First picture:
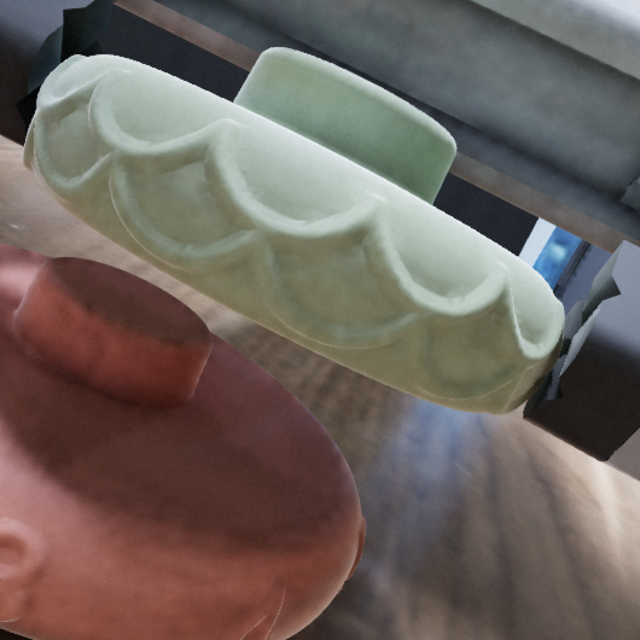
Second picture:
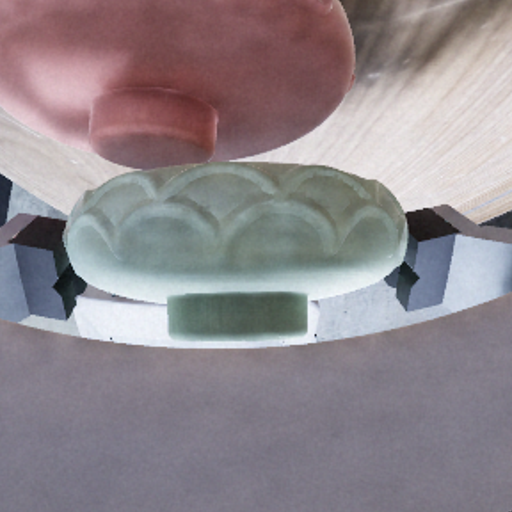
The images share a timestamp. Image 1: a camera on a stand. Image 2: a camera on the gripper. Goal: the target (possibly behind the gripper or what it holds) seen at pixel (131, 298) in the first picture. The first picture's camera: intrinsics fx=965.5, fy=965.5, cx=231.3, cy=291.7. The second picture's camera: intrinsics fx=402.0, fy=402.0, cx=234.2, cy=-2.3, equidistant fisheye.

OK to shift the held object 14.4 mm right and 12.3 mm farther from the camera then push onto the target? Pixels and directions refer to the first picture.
No. That move goes the wrong way. Tilt the held object's tail end 8° closer to the camera, pivoting on its leading end. Shift the held object 14.4 mm left and 12.3 mm farther from the camera. Then push it straight on.
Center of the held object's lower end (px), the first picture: (258, 295)
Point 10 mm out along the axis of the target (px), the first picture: (162, 233)
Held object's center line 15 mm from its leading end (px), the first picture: (316, 184)
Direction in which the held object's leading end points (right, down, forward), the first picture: [-0.46, 0.88, 0.10]
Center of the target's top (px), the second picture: (151, 155)
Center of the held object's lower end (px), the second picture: (235, 217)
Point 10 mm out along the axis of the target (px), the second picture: (148, 203)
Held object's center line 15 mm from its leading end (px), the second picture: (236, 285)
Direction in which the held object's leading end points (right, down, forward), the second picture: [-0.02, -0.66, 0.76]
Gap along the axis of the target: 11.1 mm
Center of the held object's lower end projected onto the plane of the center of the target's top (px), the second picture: (233, 168)
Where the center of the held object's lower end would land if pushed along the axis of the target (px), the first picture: (218, 372)
